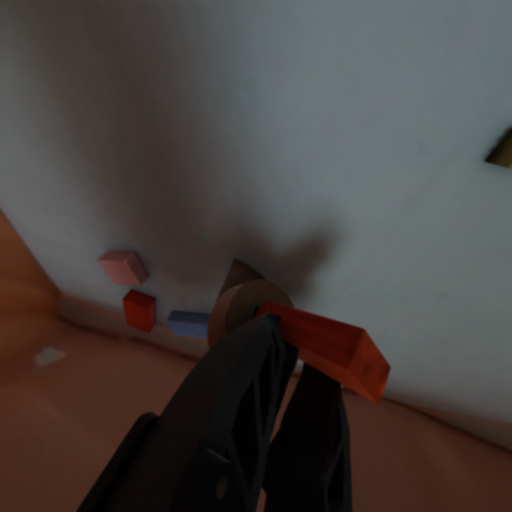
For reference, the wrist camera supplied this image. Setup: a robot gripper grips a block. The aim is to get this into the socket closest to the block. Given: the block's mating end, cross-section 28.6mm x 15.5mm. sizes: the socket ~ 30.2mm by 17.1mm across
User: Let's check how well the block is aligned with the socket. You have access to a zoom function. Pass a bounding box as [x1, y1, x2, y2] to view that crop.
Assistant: [230, 230, 460, 460]
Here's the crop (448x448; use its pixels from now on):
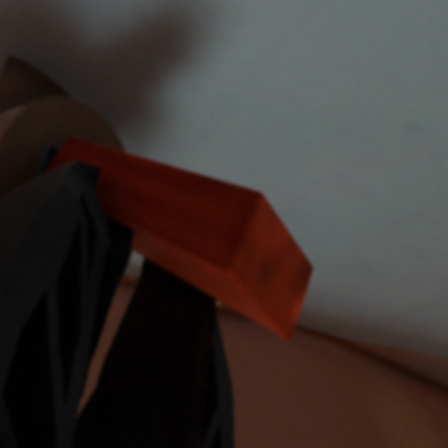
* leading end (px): [80, 182]
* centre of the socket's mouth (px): [76, 192]
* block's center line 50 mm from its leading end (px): [232, 249]
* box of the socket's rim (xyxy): [33, 144, 111, 240]
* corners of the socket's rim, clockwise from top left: [50, 144], [111, 188], [101, 240], [33, 197]
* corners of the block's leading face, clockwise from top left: [67, 134], [117, 187], [92, 228], [37, 176]
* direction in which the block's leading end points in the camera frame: [-0.54, 0.02, 0.84]
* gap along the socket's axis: 3.6 mm
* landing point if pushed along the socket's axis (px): [72, 183]
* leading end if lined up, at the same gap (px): [84, 191]
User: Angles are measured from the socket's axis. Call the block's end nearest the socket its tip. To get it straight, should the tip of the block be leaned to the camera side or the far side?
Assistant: Lean it 8° to the camera side.
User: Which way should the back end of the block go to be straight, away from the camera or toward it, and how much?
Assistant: Away from the camera, 8 degrees.
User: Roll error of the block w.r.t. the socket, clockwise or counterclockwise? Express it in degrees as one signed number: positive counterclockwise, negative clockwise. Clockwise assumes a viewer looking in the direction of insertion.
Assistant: -8
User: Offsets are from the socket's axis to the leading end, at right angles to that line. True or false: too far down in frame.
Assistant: False
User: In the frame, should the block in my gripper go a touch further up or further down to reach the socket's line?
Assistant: down
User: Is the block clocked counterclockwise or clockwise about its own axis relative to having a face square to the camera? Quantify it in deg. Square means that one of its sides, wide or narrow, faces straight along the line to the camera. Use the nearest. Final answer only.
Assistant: clockwise, 17°
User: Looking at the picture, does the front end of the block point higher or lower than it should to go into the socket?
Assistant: higher
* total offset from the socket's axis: 3.1 mm
